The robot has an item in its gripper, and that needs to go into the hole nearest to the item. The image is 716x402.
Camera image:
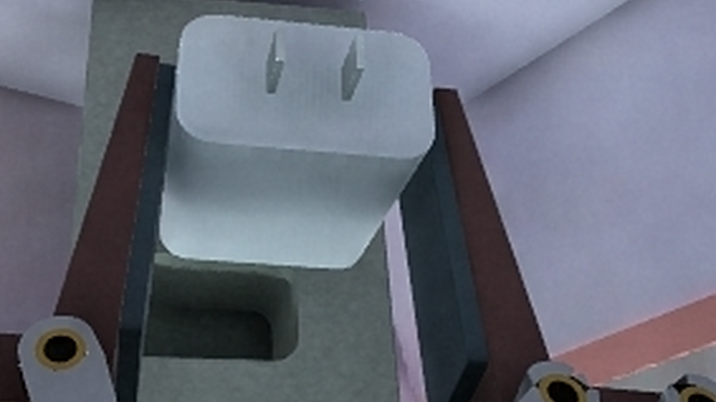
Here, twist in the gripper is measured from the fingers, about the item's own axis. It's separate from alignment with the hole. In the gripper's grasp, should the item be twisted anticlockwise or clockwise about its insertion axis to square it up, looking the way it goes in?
Clockwise
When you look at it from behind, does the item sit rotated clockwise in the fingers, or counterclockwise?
counterclockwise
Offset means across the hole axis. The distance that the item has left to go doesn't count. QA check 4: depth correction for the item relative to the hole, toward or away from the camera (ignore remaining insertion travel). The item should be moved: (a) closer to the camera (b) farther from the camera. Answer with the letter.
a
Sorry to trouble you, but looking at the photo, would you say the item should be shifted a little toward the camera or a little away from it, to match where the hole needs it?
toward
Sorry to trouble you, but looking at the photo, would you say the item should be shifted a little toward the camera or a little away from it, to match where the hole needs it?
toward
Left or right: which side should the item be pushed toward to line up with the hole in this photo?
left
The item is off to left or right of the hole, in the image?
Right
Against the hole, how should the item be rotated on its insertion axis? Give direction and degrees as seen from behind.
Anticlockwise 2°
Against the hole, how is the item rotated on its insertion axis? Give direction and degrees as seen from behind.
Clockwise 2°
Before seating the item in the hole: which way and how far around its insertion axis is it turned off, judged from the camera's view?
clockwise 2°
